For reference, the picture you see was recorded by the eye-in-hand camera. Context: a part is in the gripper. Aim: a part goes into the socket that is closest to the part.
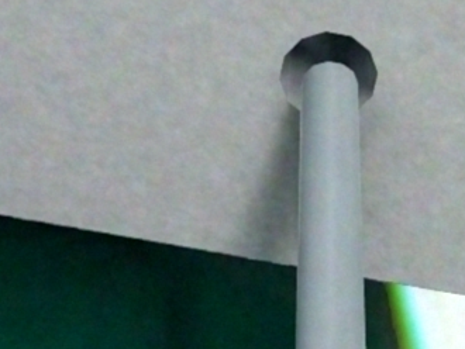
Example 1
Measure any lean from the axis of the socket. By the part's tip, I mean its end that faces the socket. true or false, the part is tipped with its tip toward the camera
true
